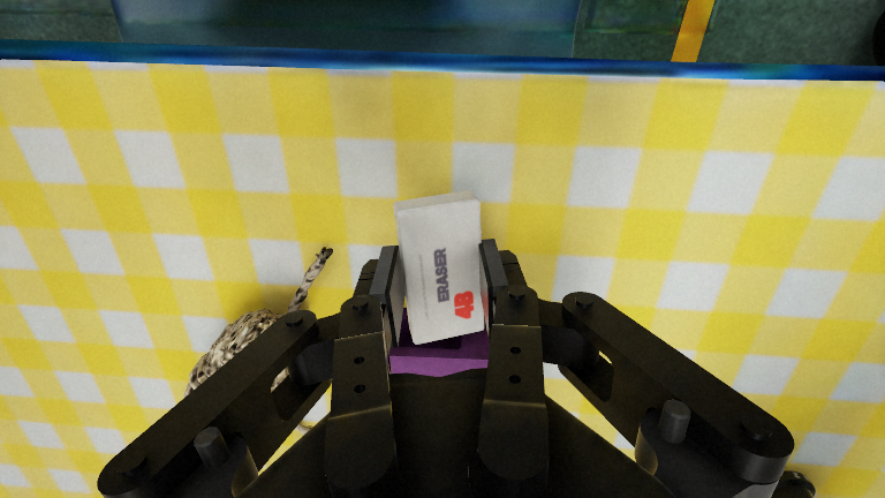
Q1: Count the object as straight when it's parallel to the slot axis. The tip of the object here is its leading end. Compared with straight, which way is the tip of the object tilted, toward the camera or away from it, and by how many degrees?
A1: Toward the camera, 22°

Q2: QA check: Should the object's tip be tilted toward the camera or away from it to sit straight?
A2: The tip should be tilted 22° away from the camera.

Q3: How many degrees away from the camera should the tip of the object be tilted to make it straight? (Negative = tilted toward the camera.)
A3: 22°

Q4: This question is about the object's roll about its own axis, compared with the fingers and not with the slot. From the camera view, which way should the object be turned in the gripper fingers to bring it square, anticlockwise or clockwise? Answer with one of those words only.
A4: clockwise

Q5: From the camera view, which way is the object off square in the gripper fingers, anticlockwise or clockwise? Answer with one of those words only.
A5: anticlockwise

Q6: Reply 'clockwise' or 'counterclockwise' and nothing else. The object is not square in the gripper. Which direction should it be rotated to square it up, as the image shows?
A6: clockwise

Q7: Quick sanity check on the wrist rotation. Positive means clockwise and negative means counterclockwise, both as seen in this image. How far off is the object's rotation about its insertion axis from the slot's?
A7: -19°

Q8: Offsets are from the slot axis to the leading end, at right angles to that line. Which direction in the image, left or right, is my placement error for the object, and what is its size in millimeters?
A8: Right, 9.4 mm

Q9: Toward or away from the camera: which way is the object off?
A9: Toward the camera

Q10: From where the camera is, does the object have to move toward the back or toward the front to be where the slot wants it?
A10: back

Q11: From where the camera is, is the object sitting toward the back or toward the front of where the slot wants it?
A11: front
